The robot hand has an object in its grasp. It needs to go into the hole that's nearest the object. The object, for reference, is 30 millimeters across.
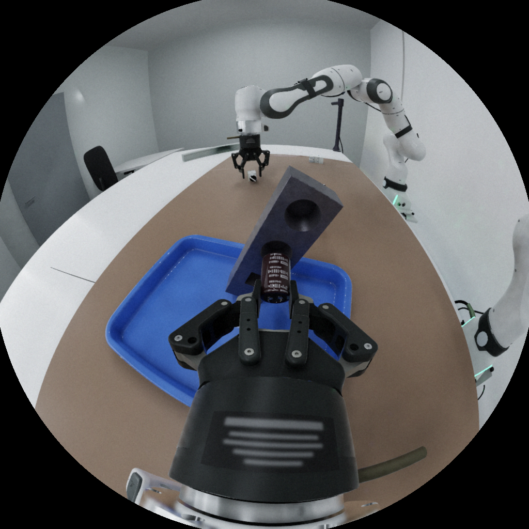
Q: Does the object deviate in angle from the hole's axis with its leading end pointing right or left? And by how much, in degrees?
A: Left, 1 deg

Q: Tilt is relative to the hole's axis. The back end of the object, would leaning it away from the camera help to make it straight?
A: No

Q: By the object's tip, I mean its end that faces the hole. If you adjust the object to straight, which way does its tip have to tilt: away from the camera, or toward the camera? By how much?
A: Away from the camera, 12 degrees

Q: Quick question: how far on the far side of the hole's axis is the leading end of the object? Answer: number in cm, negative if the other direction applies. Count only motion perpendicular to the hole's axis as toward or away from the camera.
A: 0.4

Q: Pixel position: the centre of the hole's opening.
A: [276, 253]

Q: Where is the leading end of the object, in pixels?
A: [276, 260]

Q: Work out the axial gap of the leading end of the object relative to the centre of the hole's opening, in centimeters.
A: 0.6 cm

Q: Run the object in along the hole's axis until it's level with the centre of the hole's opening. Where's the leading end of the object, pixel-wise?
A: [276, 256]

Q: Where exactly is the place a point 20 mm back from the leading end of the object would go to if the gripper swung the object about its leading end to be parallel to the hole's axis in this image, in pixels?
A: [275, 274]
